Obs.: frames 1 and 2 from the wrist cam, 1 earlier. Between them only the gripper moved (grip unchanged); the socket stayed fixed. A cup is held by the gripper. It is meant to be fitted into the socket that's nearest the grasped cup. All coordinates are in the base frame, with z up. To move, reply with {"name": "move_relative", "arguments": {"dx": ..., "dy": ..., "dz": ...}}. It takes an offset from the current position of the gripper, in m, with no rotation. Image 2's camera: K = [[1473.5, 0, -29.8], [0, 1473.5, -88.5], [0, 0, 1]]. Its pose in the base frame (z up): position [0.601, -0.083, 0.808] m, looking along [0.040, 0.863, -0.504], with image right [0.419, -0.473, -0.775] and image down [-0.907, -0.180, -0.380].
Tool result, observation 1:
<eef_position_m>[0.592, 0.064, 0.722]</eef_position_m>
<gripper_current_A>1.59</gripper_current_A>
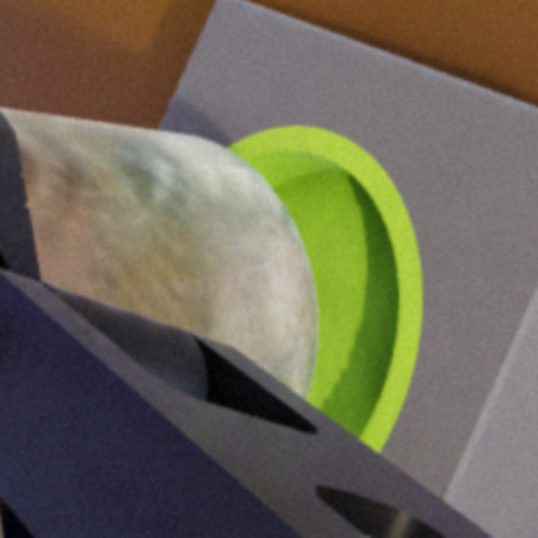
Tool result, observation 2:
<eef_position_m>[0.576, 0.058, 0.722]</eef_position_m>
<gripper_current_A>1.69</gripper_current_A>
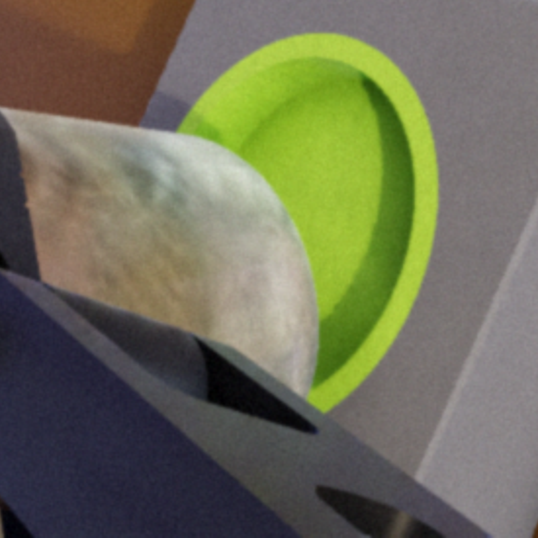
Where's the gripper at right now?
[0.576, 0.058, 0.722]

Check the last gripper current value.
1.69 A

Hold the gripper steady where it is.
{"name": "move_relative", "arguments": {"dx": 0.000, "dy": 0.000, "dz": 0.000}}

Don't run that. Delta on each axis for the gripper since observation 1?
[-0.016, -0.006, 0.000]
